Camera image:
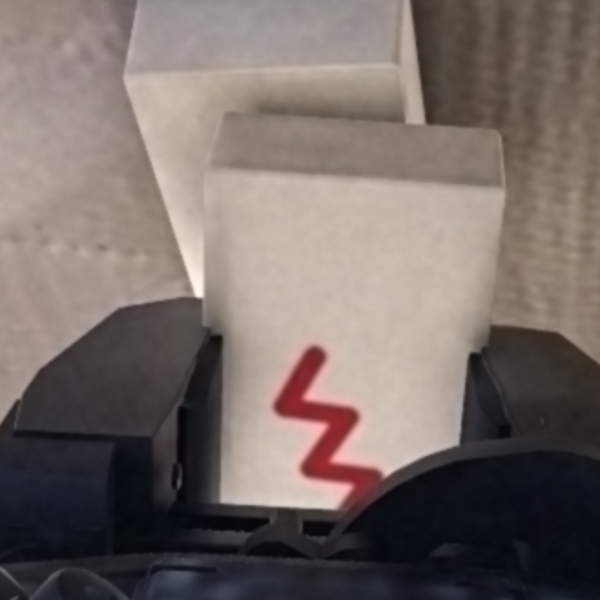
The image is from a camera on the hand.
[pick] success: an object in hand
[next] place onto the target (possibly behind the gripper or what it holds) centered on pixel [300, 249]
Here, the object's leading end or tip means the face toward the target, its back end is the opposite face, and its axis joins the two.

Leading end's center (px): (344, 364)
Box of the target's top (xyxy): [117, 62, 446, 389]
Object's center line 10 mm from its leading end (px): (339, 411)
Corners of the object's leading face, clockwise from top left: (220, 109), (502, 125), (450, 583), (213, 564)
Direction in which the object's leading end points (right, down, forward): [0.11, -0.52, 0.85]
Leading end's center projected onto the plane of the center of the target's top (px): (353, 255)
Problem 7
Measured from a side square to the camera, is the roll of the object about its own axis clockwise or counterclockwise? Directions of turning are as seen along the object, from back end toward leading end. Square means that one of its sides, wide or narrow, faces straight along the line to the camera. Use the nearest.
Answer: Counterclockwise
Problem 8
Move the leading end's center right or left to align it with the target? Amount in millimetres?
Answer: 6.3 mm left
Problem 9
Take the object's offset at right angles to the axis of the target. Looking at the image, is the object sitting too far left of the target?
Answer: No
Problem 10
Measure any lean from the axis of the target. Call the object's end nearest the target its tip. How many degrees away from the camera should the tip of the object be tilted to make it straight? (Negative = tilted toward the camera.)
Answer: -26°
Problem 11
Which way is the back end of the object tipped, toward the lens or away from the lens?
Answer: Toward the lens
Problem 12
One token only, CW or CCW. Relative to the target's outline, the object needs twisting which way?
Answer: CCW
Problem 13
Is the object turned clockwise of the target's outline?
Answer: Yes.
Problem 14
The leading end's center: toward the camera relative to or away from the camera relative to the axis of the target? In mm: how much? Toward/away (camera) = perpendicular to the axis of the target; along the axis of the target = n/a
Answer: 0.2 mm away
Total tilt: 26°
